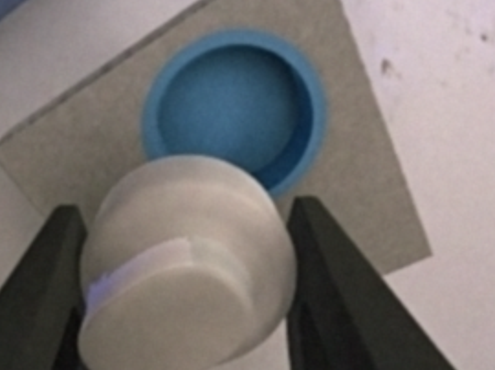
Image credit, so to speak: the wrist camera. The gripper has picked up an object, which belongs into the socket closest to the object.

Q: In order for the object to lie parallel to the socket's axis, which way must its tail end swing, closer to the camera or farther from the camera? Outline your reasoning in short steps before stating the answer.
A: If it were straight, the object would be seen about 31° from end-on
It's seen about 26° from end-on
Its tail end leans 31 - 26 = 5° closer to the camera, so its leading end points farther from the camera
Final answer: farther
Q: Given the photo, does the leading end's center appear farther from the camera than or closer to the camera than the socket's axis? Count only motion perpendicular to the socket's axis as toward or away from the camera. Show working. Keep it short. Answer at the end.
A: Leading end at (186,246), socket at (232,129)
Gap along the axis ≈ 32.9 mm
Pushed straight in, it lands at (183,176)
Its miss has a component of 36.2 px farther from the camera
Scale that way ≈ 4.09 px/mm
Offset = 36.2 / 4.09 = 8.9 mm
Final answer: farther
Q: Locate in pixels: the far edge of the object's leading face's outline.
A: (201,322)
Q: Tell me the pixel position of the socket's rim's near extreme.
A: (221,45)
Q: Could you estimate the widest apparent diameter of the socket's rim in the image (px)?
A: 164
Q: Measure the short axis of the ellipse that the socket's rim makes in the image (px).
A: 152
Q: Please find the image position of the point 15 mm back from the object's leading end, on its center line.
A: (187,290)
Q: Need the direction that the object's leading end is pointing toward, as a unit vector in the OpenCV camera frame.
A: [0.05, -0.45, 0.89]
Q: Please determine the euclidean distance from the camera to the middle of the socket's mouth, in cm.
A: 10.9 cm
